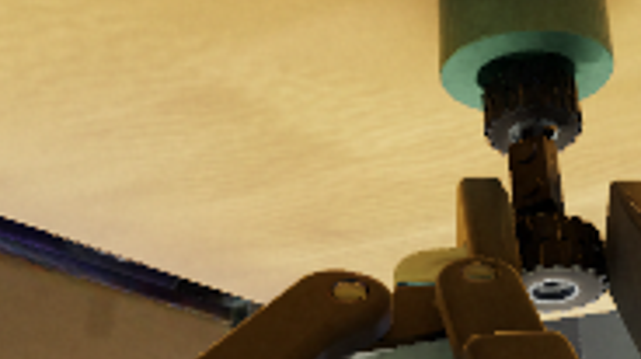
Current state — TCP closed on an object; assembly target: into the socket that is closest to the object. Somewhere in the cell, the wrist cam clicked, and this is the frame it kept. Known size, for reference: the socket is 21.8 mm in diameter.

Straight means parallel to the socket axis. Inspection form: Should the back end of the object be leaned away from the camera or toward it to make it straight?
The back end should be leaned 11° away from the camera.
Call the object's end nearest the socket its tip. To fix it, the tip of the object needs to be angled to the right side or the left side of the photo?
It needs to be angled to the right side.
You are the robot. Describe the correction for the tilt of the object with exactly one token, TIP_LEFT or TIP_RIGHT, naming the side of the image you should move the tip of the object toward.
TIP_RIGHT
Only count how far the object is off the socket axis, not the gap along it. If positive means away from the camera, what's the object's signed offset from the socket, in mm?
+2.9 mm
